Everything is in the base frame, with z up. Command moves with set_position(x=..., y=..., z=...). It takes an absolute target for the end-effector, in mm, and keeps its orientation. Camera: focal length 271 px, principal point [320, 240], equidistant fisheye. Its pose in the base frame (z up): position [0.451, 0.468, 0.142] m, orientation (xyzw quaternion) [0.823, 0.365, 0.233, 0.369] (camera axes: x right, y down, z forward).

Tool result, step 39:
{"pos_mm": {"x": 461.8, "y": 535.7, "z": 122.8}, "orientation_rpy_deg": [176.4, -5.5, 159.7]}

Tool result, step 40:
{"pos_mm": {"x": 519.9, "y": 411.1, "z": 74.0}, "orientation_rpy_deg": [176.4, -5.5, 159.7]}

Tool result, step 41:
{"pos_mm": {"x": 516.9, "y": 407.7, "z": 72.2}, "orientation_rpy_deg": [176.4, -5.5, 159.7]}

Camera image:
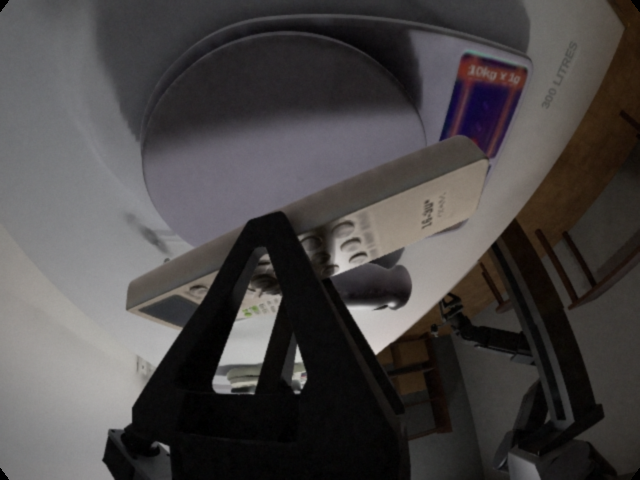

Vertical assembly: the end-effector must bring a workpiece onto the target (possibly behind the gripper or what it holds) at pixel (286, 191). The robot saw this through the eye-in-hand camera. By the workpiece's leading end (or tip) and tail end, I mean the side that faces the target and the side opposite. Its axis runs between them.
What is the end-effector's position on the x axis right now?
516.9
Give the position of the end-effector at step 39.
{"x": 461.8, "y": 535.7, "z": 122.8}
